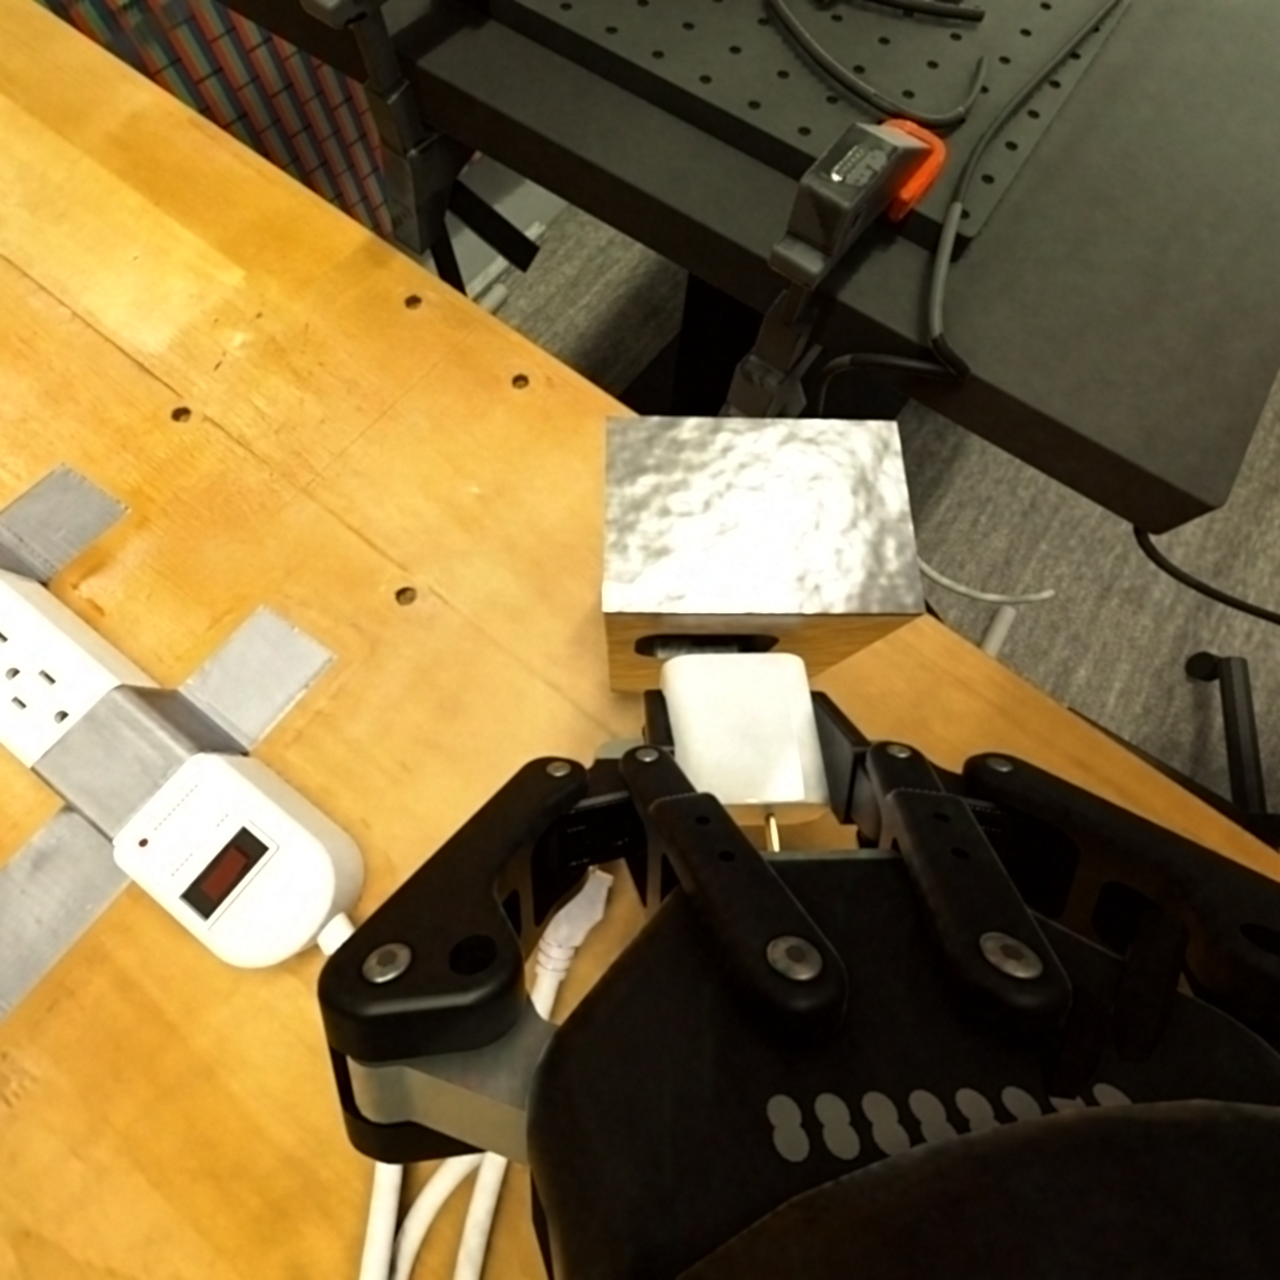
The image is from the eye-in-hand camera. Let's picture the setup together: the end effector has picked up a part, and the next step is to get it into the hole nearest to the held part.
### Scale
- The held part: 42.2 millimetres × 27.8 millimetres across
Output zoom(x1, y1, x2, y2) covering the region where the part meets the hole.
zoom(510, 550, 890, 930)
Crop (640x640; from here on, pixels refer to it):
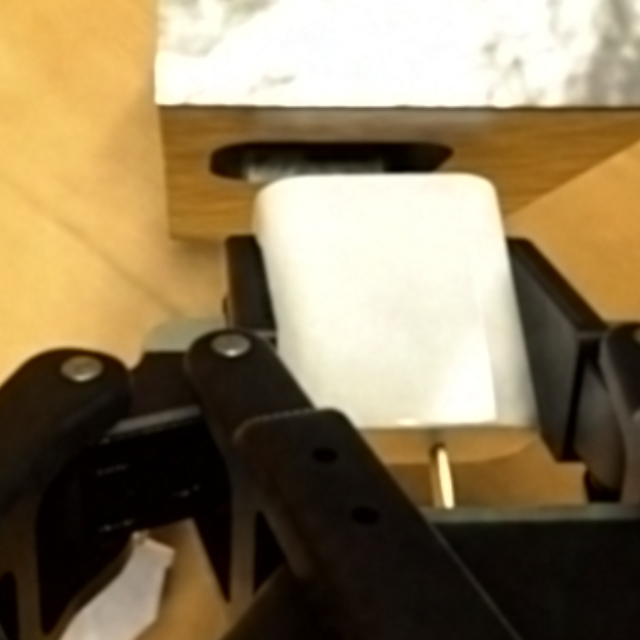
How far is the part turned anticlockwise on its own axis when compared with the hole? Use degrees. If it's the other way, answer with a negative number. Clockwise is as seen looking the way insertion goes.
2
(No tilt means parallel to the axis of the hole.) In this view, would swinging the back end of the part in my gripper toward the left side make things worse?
No
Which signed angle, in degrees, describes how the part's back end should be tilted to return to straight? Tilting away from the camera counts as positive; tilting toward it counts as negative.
+14°
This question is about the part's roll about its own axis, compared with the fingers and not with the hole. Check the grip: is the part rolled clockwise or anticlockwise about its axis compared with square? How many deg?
Anticlockwise, 1°
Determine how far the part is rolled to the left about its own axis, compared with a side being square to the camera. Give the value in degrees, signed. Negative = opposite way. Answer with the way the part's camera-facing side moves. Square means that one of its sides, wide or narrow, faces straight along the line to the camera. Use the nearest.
-11
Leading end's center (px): [369, 209]
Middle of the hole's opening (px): [327, 162]
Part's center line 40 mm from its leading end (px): [395, 435]
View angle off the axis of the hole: 75°
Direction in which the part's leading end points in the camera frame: [-0.02, -0.87, 0.49]
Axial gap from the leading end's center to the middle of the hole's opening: 9 mm
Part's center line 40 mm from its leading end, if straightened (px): [381, 441]
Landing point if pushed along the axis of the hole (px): [367, 161]
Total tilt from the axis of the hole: 14°
